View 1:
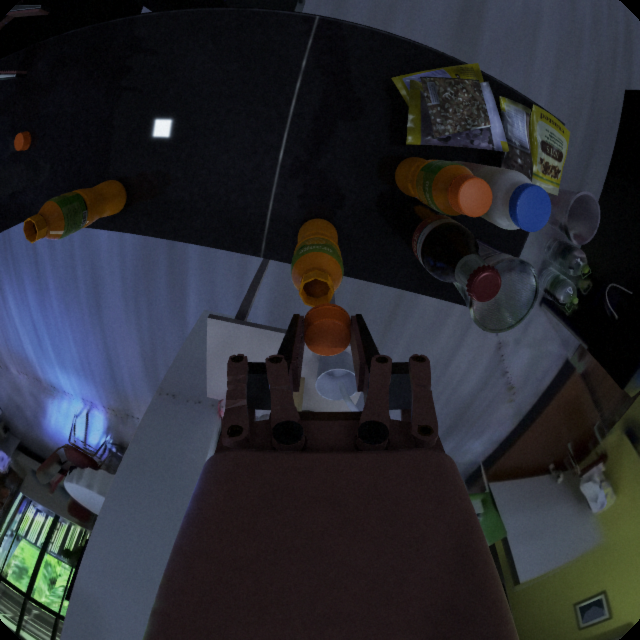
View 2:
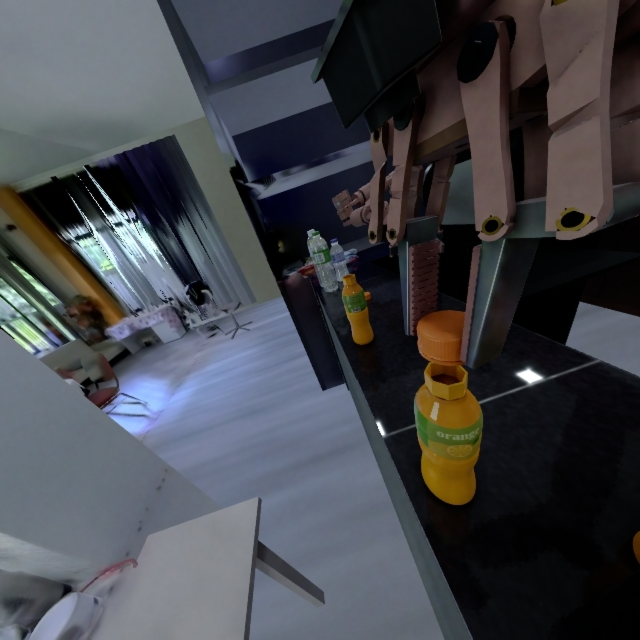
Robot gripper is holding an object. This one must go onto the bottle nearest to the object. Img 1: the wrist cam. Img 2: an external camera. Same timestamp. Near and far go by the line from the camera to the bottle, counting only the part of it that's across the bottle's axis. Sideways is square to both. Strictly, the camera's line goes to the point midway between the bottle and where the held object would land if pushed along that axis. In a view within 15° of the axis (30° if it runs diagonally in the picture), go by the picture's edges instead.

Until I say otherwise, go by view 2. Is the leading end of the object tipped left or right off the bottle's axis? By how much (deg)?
right, 2°
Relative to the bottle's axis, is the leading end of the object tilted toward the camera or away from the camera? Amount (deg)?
away, 3°
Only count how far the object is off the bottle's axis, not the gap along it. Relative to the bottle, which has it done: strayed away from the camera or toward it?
toward
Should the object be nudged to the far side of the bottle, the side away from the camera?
Yes
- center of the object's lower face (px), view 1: (327, 323)
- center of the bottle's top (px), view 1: (316, 293)
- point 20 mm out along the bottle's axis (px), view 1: (316, 305)
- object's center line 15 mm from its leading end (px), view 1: (327, 337)
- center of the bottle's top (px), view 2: (445, 372)
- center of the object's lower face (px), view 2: (447, 346)
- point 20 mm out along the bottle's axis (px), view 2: (444, 350)
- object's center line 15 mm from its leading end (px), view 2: (445, 326)
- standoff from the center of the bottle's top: 32.1 mm
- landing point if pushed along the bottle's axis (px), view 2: (447, 383)
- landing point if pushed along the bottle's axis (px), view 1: (326, 301)
